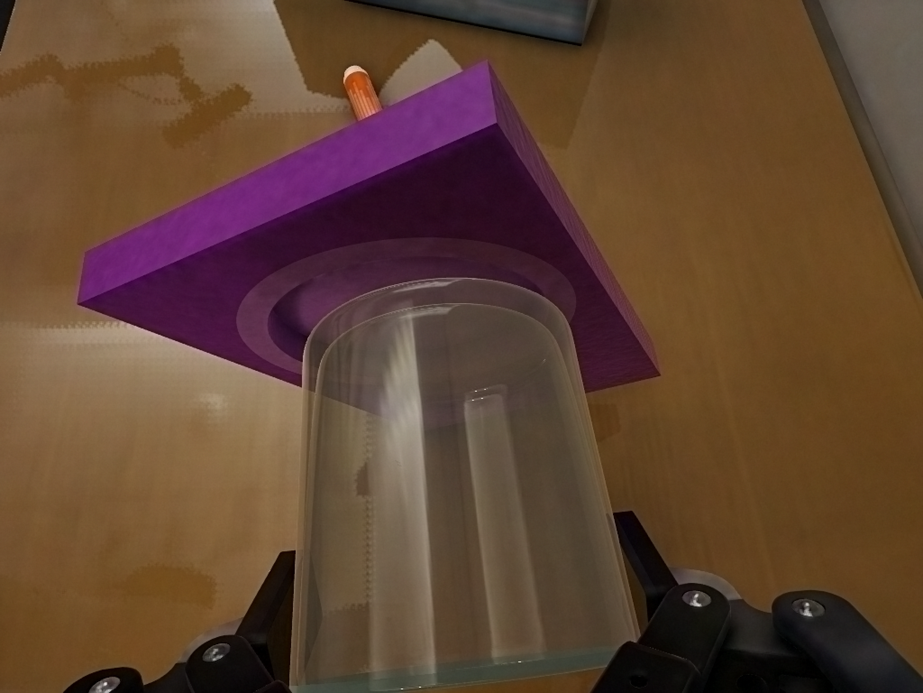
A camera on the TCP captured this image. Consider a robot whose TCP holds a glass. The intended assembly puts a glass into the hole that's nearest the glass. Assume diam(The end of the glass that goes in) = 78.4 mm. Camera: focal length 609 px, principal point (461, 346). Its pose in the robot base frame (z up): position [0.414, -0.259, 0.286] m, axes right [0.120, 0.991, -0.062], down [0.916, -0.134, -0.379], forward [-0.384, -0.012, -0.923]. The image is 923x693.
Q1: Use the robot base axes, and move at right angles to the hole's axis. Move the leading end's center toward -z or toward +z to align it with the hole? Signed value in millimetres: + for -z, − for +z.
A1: -1
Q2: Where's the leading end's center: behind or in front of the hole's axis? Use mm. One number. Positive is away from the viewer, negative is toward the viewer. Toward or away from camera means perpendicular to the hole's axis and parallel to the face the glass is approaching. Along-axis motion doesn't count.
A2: 0
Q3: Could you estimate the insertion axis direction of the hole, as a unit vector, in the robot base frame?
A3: [-1.00, 0.02, 0.00]
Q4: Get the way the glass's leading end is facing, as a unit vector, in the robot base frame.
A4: [-1.00, 0.01, -0.06]
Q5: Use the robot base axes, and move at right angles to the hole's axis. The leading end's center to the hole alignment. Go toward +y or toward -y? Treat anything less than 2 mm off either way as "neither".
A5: -y
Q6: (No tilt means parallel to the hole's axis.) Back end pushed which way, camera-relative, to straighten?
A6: Away from the camera.
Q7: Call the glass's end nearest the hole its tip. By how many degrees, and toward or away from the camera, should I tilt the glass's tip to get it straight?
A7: 4 degrees, toward the camera.
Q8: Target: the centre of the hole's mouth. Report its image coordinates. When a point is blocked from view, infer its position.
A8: (411, 329)
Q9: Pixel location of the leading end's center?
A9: (438, 341)
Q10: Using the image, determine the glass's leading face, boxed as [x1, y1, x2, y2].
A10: [311, 272, 561, 389]
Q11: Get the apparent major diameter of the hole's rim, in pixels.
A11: 281 px
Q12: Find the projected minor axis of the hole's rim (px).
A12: 119 px
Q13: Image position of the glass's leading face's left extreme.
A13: (313, 351)
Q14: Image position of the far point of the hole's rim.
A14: (417, 376)
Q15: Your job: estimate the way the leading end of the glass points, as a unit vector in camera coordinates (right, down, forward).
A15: [-0.10, -0.89, 0.44]
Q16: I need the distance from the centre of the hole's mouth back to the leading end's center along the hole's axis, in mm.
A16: 5 mm
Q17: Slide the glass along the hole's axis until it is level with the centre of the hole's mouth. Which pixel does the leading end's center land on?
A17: (436, 327)
